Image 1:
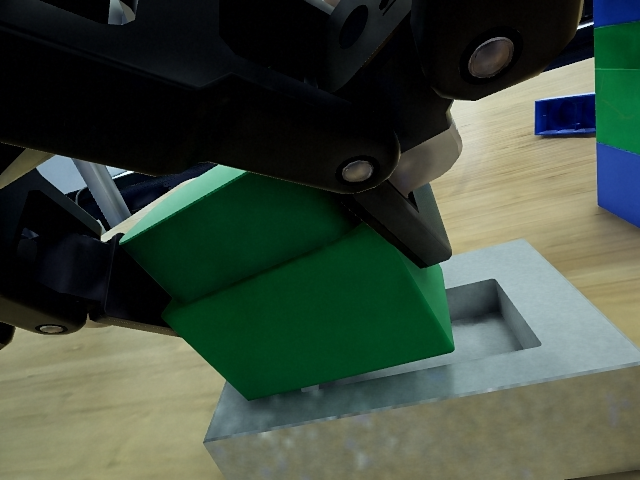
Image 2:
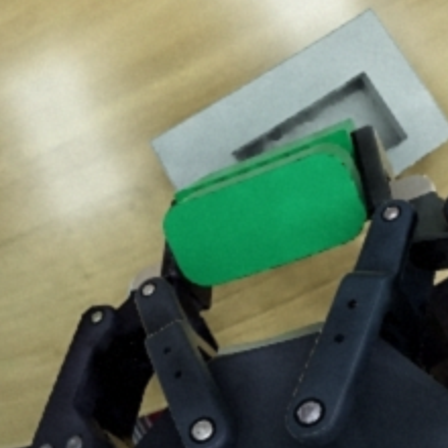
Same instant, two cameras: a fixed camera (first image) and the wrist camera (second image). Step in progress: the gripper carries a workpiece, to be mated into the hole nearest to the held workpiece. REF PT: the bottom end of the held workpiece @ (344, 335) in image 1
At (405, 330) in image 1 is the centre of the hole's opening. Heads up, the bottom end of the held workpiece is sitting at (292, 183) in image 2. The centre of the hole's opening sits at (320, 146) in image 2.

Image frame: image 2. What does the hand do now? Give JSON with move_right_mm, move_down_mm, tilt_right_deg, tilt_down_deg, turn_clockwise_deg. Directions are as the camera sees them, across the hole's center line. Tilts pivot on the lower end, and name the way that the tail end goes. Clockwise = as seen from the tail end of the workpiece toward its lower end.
{"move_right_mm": 11.4, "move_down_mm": -15.0, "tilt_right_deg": 9, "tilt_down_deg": -11, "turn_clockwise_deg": -10}
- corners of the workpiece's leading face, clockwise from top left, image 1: (274, 324), (442, 267), (455, 352), (246, 401)
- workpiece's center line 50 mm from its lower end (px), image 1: (241, 201)
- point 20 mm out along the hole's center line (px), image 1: (390, 277)
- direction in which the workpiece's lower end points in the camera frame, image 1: [0.52, 0.75, 0.41]
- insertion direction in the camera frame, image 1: [0.30, 0.87, 0.38]
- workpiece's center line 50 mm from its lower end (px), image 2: (265, 217)
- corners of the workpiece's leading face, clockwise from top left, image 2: (206, 174), (351, 117), (382, 189), (236, 243)
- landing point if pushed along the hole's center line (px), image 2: (292, 183)
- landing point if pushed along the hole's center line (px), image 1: (351, 357)
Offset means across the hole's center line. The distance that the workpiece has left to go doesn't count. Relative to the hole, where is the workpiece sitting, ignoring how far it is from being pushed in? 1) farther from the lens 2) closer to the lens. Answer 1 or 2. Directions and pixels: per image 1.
2
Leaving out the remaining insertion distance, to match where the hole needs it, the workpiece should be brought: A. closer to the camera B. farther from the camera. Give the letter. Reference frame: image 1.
B
